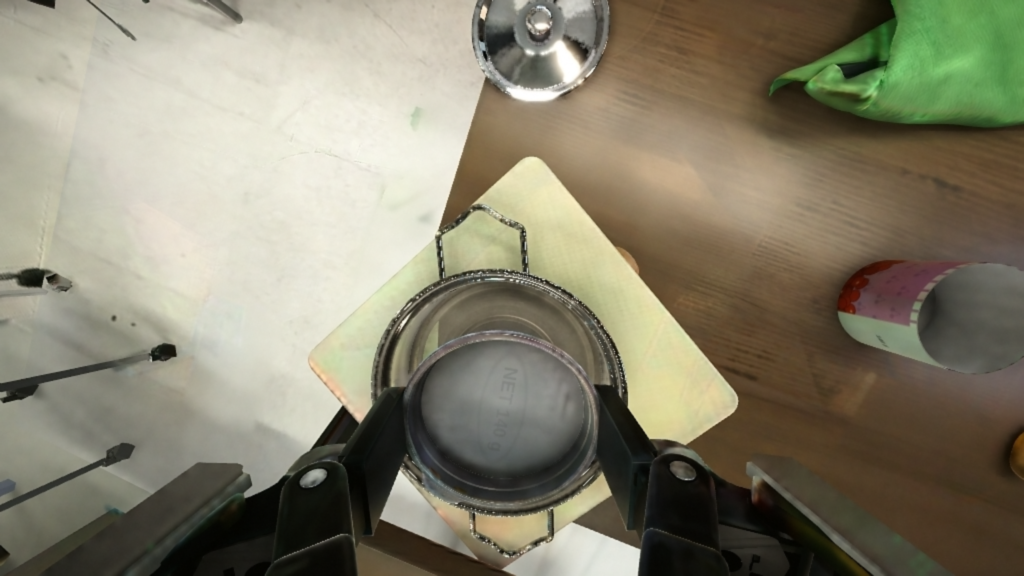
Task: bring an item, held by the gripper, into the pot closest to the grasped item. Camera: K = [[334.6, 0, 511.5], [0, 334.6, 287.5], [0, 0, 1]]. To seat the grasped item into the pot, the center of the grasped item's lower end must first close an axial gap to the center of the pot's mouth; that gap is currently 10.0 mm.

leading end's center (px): (502, 410)
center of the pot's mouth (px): (494, 398)
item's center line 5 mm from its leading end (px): (501, 419)
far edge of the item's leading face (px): (480, 475)
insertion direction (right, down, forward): [0.10, -0.12, 0.99]
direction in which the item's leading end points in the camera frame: [0.04, -0.25, 0.97]
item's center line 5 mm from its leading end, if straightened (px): (500, 417)
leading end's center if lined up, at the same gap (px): (489, 410)
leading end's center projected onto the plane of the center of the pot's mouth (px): (505, 398)

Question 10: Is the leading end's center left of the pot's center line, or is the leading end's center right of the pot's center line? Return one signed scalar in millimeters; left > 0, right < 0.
-4

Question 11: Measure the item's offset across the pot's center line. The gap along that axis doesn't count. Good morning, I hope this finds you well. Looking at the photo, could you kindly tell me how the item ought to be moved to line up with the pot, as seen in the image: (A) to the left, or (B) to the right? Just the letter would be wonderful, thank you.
A

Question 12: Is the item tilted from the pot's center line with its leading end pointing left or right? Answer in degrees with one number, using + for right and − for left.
-6

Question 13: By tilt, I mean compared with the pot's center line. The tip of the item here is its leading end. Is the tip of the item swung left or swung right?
It's swung left.

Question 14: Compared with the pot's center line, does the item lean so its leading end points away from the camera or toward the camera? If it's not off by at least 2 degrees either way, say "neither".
toward

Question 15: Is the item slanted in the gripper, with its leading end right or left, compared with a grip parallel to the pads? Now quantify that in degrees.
4 degrees right

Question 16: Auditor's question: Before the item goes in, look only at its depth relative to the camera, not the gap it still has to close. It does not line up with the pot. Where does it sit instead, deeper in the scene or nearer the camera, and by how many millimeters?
Nearer the camera, 1 mm

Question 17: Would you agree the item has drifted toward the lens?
Yes
